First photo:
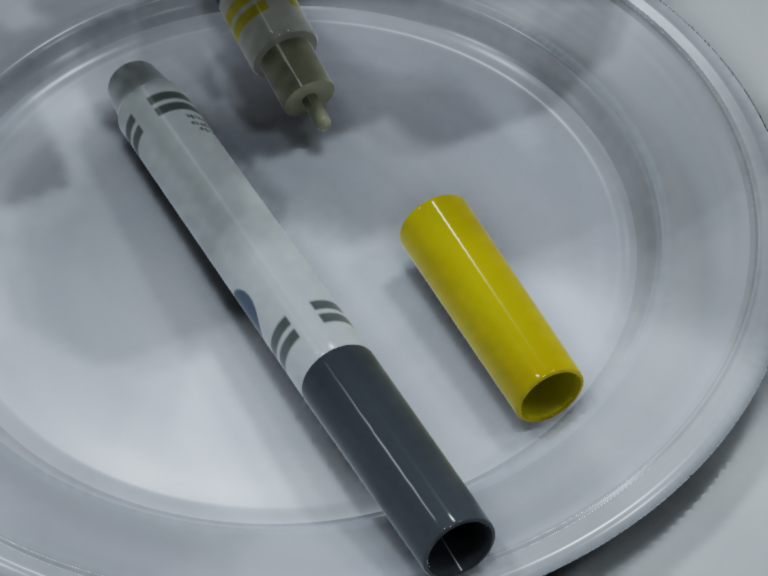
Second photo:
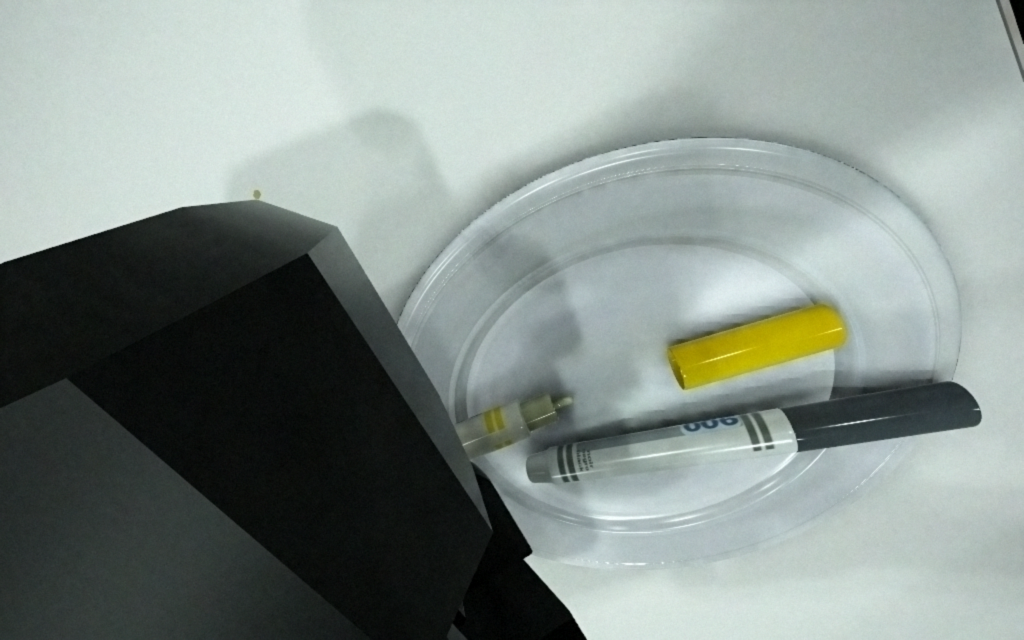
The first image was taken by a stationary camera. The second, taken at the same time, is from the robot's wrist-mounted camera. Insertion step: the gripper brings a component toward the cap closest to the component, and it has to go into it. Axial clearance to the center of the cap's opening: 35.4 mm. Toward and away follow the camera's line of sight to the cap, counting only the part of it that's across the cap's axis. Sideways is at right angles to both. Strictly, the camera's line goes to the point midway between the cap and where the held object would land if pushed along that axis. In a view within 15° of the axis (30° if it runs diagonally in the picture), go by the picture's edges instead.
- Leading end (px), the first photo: (326, 128)
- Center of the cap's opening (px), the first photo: (433, 222)
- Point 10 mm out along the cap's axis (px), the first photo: (409, 186)
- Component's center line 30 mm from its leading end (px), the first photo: (262, 14)
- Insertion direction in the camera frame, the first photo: [0.45, 0.69, -0.57]
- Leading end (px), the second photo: (573, 398)
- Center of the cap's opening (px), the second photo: (675, 368)
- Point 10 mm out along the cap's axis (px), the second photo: (644, 377)
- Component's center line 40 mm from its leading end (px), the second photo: (472, 437)
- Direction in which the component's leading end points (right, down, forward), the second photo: [0.92, -0.38, -0.05]
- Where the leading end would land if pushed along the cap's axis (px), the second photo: (672, 369)
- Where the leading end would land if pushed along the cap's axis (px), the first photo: (408, 253)

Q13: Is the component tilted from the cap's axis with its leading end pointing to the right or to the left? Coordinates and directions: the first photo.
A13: Left

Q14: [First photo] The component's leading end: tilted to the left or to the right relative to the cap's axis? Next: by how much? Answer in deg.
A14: Left, 4°

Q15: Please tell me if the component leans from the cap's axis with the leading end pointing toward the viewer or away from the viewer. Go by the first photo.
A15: Away

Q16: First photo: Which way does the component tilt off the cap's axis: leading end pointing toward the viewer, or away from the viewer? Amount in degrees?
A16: Away, 8°

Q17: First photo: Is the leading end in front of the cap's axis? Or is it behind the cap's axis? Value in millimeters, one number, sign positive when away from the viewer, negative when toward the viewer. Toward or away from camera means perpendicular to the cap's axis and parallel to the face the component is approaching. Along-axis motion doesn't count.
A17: 4

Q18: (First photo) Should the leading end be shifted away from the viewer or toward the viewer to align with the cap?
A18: Toward
